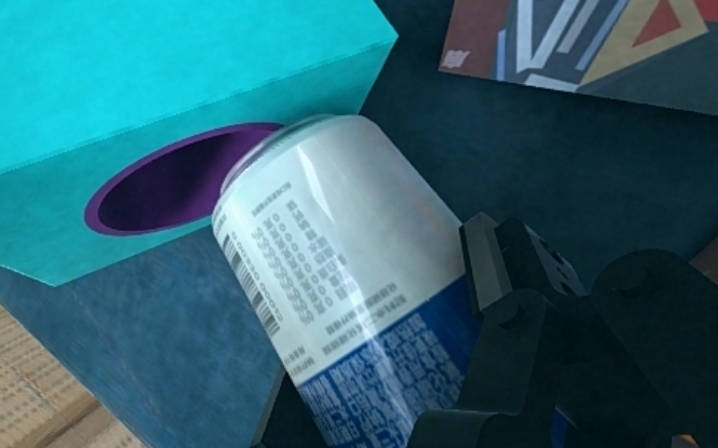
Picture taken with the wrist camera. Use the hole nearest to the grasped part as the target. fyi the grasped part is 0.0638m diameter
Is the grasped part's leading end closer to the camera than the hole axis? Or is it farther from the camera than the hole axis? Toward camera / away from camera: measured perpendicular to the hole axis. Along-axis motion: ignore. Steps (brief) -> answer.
Leading end at (282, 161), hole at (199, 185)
Gap along the axis ≈ 5.7 mm
Pushed straight in, it lands at (275, 147)
Its miss has a component of 4.1 px closer to the camera
Scale that way ≈ 1.01 px/mm
Offset = 4.1 / 1.01 = 4.1 mm
Answer: closer

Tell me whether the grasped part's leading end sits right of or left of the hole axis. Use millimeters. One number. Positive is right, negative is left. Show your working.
Leading end at (282, 161), hole at (199, 185)
Gap along the axis ≈ 5.7 mm
Pushed straight in, it lands at (275, 147)
Its miss has a component of 85.0 px right
Scale that way ≈ 2.87 px/mm
Offset = 85.0 / 2.87 = 29.6 mm
Answer: 29.6

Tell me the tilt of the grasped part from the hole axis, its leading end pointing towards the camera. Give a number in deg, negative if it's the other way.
-4

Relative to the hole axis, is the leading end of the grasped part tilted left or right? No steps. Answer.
left

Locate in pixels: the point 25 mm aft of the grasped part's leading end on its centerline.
(324, 222)

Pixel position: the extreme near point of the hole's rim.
(172, 150)

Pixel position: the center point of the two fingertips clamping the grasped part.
(398, 313)

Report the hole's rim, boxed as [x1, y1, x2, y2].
[97, 130, 288, 230]
